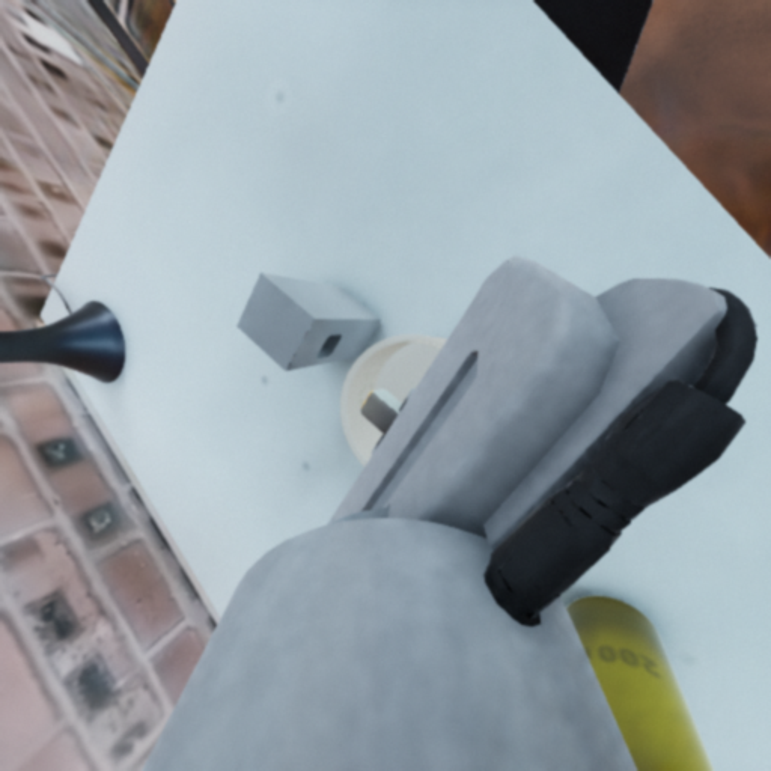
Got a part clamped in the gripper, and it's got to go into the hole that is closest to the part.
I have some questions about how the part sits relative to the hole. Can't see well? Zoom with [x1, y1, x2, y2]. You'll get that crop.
[240, 290, 420, 470]
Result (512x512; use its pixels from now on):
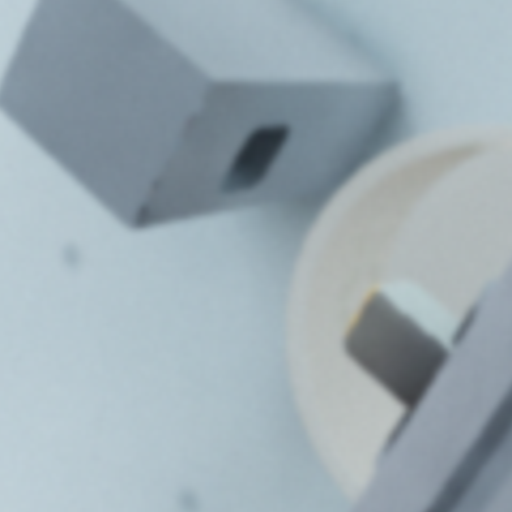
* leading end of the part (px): (370, 309)
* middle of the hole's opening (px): (254, 159)
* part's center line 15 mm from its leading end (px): (421, 353)
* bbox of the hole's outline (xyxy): [219, 126, 289, 193]
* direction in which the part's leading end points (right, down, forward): [-0.73, -0.60, 0.34]
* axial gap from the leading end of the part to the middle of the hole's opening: 47 mm
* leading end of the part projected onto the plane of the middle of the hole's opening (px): (217, 174)
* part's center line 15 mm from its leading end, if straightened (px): (422, 355)

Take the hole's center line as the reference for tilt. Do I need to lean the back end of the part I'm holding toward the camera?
No.

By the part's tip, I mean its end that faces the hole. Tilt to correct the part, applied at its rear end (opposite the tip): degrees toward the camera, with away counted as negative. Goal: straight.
-8°

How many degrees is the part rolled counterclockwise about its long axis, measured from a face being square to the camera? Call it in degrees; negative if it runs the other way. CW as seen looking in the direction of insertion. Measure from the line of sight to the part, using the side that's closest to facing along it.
26

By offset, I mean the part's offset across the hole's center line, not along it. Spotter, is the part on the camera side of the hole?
Yes

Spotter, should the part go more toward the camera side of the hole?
No

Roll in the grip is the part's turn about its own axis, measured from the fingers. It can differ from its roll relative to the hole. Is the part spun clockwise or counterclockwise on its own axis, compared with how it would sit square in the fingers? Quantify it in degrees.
0°
